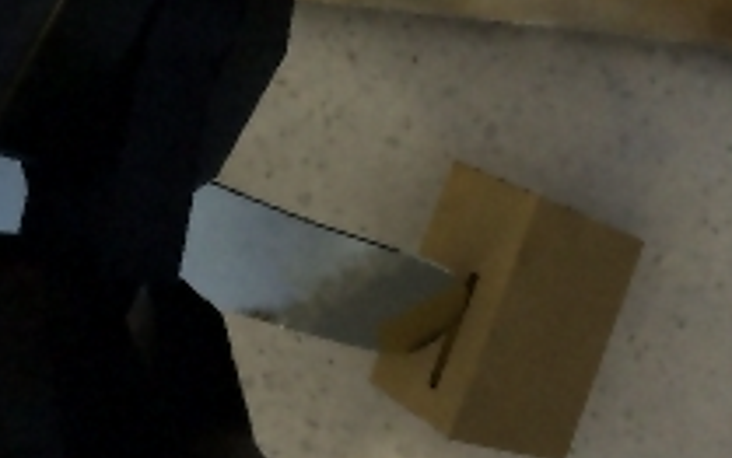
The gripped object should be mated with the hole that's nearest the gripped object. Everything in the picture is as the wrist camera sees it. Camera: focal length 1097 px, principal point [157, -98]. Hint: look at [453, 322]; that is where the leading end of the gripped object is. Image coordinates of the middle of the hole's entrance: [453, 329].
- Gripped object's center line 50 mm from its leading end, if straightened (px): [314, 280]
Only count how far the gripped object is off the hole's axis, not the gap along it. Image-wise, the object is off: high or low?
High
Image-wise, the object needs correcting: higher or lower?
Lower
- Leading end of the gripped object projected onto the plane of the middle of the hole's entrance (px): [454, 322]
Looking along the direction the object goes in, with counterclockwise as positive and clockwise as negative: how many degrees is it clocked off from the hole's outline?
-21°
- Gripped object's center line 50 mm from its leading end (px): [312, 281]
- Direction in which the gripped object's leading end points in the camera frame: [0.76, 0.38, 0.52]
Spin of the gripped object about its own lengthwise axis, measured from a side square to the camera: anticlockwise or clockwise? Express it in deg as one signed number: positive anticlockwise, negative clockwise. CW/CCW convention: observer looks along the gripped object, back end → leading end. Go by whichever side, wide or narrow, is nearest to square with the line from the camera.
-33
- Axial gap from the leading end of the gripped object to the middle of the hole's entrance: 0.02 cm
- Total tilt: 0°
